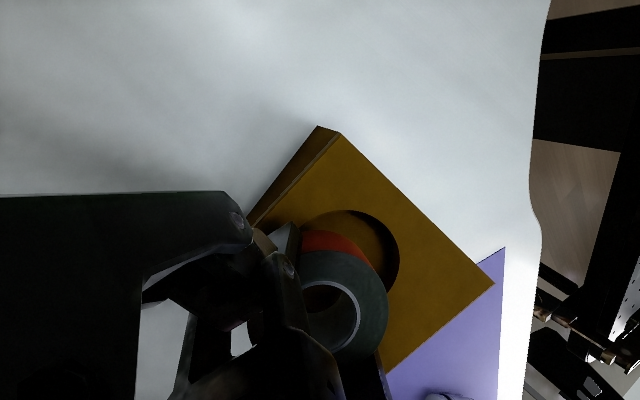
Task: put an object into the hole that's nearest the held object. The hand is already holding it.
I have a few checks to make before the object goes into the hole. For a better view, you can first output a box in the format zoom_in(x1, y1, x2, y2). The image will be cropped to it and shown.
zoom_in(170, 80, 490, 400)
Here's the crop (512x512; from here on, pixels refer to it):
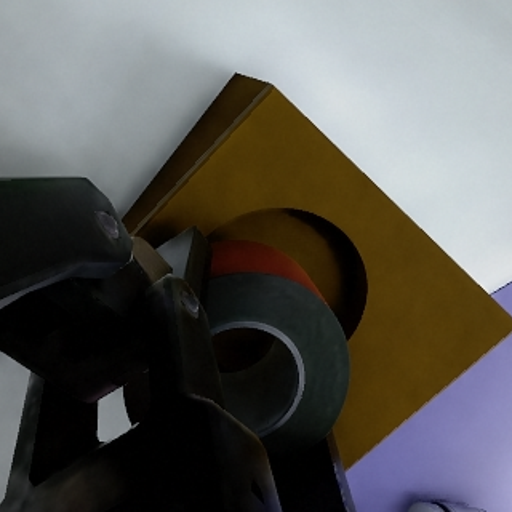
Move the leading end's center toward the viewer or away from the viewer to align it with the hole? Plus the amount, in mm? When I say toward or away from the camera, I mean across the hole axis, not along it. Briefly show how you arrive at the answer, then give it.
Leading end at (229, 329), hole at (274, 296)
Gap along the axis ≈ 5.6 mm
Pushed straight in, it lands at (230, 318)
Its miss has a component of 18.6 px away from the viewer
Scale that way ≈ 3.17 px/mm
Offset = 18.6 / 3.17 = 5.9 mm
So: 5.9 mm toward
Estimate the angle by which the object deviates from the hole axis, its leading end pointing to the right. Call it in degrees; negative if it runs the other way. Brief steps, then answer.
Leading end at (229, 329)
20 mm back along its center line: (238, 369)
If it were straight, that would be at (228, 374)
The difference has a component of 9.9 px to the right
At about 4.26 px/mm, that's 9.9 / 4.26 = 2.3 mm
Its rear end leans asin(2.3 / 20) = 7° that way, so its leading end points to the left
So: -7
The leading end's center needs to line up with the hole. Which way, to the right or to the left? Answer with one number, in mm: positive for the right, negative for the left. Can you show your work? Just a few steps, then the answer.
Leading end at (229, 329), hole at (274, 296)
Gap along the axis ≈ 5.6 mm
Pushed straight in, it lands at (230, 318)
Its miss has a component of 45.6 px to the left
Scale that way ≈ 3.5 px/mm
Offset = 45.6 / 3.5 = 13.0 mm
So: 13.0
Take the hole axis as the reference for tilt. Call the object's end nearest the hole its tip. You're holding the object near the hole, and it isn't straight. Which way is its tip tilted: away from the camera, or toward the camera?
away
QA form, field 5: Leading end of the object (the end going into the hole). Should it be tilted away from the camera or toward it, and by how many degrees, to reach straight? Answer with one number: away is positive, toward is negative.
-4°
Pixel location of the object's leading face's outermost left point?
(133, 340)
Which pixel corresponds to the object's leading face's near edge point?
(221, 238)
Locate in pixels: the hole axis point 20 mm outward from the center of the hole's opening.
(280, 335)
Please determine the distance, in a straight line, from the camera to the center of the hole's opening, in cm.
13.8 cm
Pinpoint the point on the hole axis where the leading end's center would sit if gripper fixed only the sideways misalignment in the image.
(275, 306)
